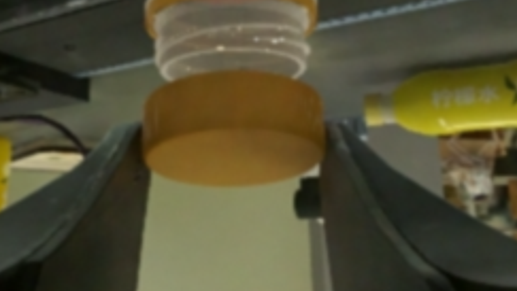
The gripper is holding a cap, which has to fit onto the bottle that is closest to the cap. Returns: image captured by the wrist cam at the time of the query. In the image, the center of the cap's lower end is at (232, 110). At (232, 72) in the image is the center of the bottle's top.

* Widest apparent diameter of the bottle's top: 147 px
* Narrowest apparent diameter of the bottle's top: 40 px
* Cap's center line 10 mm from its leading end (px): (233, 153)
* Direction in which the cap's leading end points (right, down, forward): [-0.02, -0.90, 0.43]

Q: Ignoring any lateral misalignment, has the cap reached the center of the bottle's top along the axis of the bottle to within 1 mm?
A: No
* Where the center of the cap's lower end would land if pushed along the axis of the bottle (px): (231, 69)
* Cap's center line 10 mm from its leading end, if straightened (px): (233, 155)

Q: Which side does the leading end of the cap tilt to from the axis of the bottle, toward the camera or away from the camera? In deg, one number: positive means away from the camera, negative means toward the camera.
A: 11

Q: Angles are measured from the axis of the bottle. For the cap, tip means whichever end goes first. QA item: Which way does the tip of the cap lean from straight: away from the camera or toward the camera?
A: The tip leans 11° away from the camera.

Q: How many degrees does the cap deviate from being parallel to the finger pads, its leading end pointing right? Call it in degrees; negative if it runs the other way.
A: -1

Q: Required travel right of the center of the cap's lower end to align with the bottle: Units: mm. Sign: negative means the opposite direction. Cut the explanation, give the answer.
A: 0.3

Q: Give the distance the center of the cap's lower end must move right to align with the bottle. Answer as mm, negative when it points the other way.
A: 0.3
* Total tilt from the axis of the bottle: 11°
